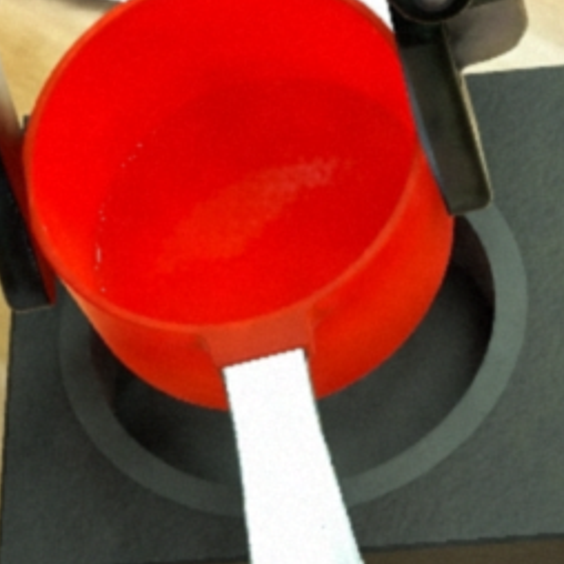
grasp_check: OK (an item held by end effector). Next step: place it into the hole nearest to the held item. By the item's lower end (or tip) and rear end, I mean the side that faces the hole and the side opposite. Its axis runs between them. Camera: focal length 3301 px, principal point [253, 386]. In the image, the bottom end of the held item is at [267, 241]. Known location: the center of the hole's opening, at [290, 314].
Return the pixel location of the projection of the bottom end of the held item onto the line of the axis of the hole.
[280, 275]

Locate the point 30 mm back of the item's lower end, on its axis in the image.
[224, 153]

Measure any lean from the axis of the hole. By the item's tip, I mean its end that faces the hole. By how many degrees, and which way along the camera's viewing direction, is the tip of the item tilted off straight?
8° away from the camera

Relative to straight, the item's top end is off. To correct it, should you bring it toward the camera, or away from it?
away

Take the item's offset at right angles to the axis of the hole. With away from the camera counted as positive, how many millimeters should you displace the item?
-7.0 mm

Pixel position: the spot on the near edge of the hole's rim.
[336, 481]

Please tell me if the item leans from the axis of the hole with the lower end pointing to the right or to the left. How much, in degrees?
Right, 5°

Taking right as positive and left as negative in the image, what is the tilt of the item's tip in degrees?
5°

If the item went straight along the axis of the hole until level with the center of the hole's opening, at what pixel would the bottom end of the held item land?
[278, 281]

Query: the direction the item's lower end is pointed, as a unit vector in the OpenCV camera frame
[0.22, 0.40, 0.89]

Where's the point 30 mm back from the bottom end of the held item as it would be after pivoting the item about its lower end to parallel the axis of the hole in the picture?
[235, 126]

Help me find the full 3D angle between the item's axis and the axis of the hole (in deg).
10°
